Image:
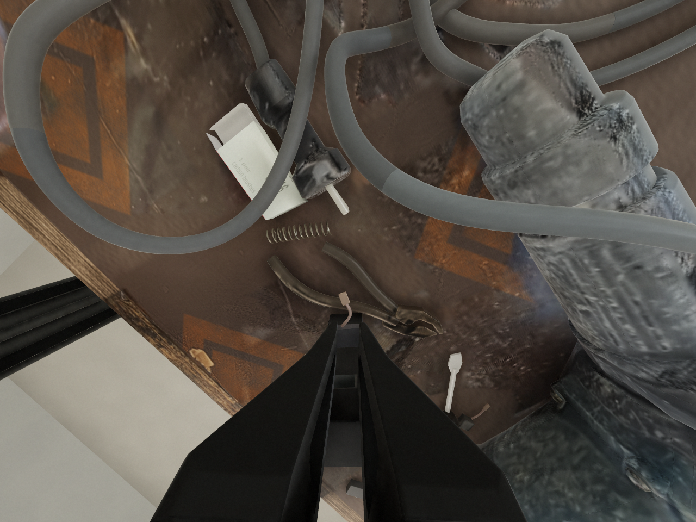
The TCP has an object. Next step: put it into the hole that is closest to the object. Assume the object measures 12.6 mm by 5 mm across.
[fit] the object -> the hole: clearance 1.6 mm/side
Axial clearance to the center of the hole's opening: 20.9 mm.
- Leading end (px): (347, 345)
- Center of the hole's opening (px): (339, 381)
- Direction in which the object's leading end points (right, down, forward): [-0.01, 0.98, 0.17]
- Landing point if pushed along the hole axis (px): (351, 378)
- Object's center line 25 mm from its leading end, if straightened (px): (342, 300)
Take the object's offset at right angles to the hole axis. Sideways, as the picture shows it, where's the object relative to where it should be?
Too far right
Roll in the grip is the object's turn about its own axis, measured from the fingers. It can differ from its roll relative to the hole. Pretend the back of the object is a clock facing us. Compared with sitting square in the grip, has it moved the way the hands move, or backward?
It has moved backward, 10°.
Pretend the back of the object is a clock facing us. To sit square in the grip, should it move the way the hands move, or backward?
It should move the way the hands move, 10°.
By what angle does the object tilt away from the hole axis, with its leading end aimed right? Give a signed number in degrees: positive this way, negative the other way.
-7
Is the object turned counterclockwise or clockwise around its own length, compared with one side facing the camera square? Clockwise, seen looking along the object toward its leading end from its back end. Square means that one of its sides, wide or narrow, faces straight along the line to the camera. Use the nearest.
Counterclockwise
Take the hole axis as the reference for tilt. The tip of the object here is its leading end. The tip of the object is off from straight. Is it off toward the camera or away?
toward
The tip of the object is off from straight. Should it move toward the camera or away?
away
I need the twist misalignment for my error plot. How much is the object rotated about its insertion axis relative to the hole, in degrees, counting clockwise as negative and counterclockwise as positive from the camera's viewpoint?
12°
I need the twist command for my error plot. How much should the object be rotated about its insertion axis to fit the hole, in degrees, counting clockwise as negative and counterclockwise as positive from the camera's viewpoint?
-12°
